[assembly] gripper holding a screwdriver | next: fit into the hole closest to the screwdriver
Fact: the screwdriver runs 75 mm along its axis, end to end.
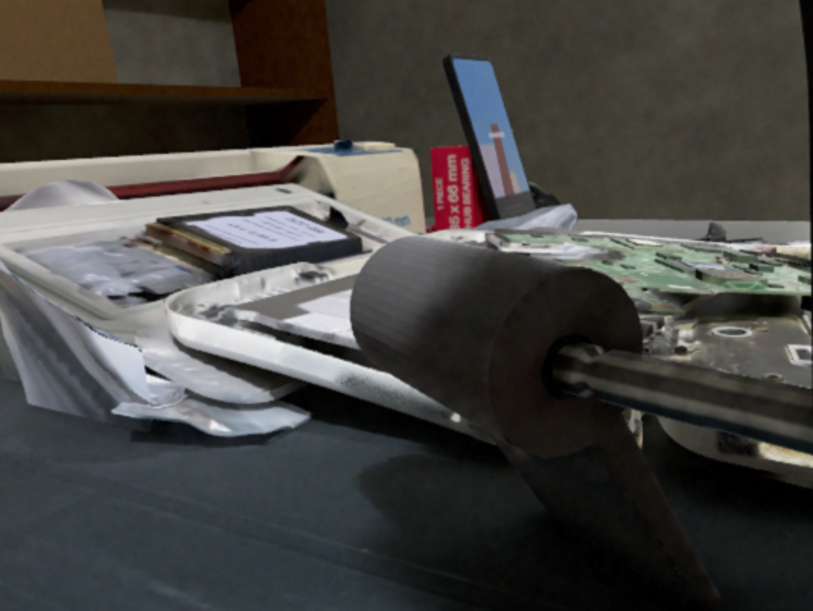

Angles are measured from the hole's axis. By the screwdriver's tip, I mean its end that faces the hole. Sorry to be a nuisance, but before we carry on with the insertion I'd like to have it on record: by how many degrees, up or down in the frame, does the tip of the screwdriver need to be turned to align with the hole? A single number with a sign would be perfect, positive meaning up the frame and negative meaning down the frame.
+6°
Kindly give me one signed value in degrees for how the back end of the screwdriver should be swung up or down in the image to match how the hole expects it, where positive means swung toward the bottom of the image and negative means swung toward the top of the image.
+6°
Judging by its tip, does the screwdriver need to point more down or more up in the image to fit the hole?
up
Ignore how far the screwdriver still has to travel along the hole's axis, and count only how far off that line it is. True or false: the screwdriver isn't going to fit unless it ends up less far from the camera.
False
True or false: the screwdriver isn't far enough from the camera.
True
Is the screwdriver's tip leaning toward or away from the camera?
It's leaning toward the camera.
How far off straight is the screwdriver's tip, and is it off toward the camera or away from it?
2°, toward the camera
